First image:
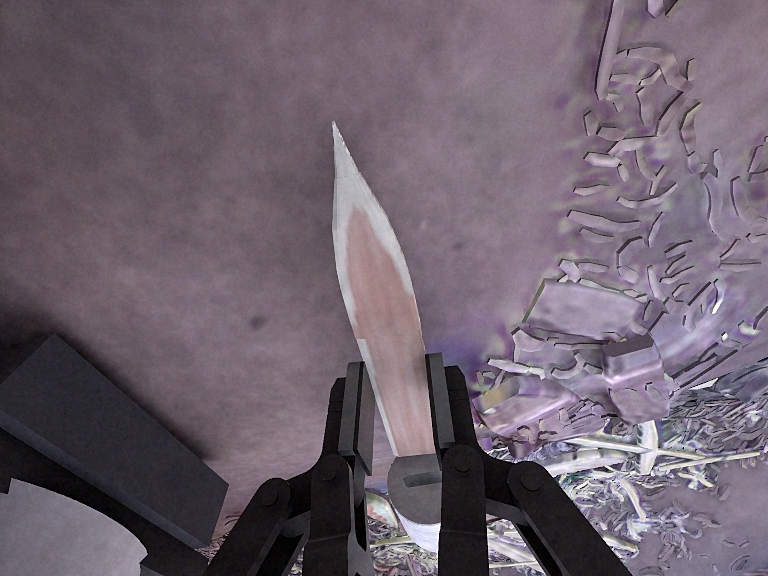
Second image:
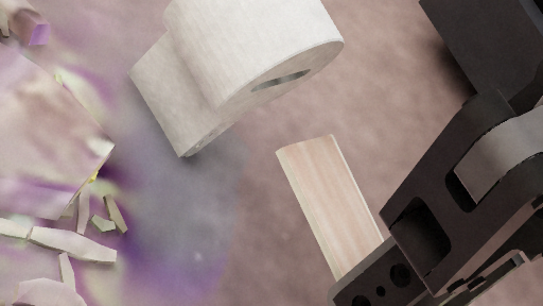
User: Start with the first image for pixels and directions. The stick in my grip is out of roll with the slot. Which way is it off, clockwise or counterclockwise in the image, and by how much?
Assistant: Clockwise, by 2°.
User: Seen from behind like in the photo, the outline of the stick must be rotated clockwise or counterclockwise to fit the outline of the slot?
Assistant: counterclockwise
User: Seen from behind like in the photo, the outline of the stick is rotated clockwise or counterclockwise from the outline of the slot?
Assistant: clockwise
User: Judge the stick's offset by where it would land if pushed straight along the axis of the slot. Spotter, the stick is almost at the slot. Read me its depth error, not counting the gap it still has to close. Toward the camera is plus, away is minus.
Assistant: -4.4 mm
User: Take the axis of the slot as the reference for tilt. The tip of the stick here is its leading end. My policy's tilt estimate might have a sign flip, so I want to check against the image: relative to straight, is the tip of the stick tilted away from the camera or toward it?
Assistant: The tip is tilted toward the camera.
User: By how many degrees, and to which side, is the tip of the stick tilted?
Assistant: 4° to the left
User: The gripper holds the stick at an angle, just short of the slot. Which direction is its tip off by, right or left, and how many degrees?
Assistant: Left, 4 degrees
